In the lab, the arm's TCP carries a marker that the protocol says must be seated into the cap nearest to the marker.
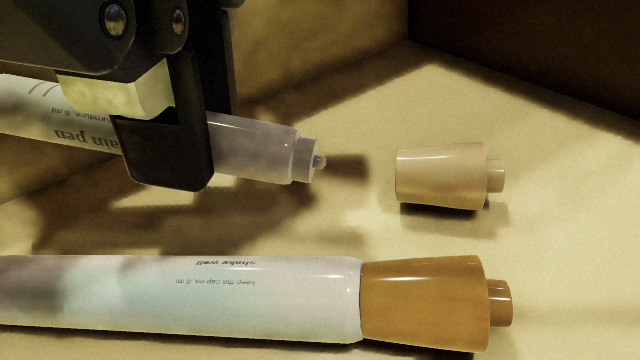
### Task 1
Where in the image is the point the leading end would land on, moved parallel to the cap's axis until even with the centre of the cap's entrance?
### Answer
(395, 163)

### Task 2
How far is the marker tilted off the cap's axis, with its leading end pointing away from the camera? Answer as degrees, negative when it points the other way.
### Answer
8

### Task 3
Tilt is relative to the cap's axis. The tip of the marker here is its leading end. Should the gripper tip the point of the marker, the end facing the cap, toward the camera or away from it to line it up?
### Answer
Toward the camera

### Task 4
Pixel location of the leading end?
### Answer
(326, 163)

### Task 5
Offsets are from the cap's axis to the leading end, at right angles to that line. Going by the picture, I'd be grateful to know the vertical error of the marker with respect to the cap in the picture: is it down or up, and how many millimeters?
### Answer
Up, 3.2 mm

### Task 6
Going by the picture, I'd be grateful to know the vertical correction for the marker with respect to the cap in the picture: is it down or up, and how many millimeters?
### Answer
Down, 3.2 mm

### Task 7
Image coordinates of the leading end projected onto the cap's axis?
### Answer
(330, 174)

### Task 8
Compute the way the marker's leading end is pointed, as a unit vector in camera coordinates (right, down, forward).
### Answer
[0.98, 0.18, -0.10]

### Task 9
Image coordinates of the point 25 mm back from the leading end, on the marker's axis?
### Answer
(239, 147)

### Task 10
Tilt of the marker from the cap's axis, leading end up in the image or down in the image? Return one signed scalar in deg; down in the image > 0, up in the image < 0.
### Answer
10

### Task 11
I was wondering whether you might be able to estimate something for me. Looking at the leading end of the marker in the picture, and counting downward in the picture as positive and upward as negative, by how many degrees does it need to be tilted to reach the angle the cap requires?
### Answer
-10°

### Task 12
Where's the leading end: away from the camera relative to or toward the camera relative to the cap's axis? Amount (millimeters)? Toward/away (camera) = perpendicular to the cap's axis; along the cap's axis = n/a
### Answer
Can't tell exactly from this view: probably between 22.0 mm toward and 1.0 mm toward. A closer look or another angle would help.

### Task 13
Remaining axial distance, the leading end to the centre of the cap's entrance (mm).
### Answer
18.8 mm

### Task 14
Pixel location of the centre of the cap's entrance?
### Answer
(396, 175)
